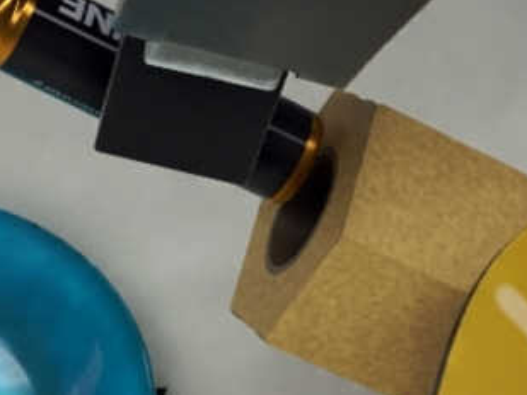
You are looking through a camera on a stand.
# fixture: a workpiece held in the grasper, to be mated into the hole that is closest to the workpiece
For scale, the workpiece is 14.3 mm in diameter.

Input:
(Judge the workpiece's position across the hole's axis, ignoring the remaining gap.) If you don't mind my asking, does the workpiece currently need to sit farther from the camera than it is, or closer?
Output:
closer
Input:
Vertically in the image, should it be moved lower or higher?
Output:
Lower
